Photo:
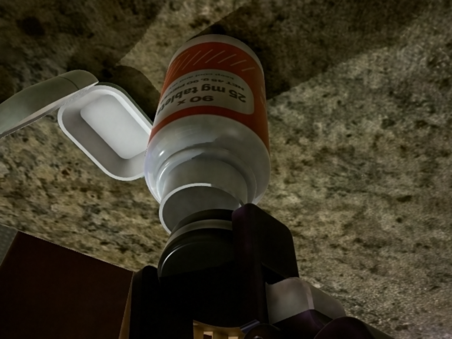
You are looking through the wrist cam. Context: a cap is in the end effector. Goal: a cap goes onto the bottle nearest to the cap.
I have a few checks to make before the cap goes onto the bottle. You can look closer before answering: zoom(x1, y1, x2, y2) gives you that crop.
zoom(90, 69, 360, 339)
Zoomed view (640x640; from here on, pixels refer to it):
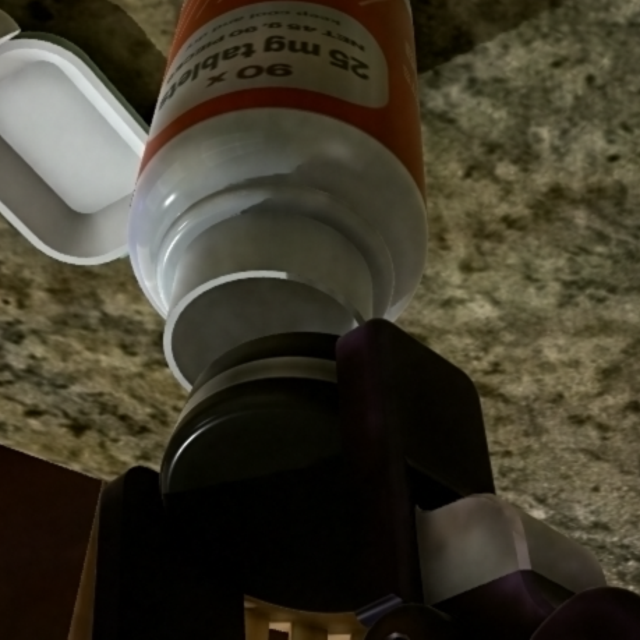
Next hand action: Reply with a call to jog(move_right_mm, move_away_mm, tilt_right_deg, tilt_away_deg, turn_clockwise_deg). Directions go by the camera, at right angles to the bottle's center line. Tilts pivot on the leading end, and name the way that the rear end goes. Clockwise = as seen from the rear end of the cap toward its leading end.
jog(-8.6, -2.8, 8, 6, 0)
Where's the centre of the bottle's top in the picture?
[268, 350]
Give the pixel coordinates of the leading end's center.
[321, 442]
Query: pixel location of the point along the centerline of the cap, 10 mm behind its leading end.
[309, 493]
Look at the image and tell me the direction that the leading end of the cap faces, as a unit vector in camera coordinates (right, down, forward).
[0.17, -0.53, 0.83]
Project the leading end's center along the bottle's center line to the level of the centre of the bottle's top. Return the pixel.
[324, 367]
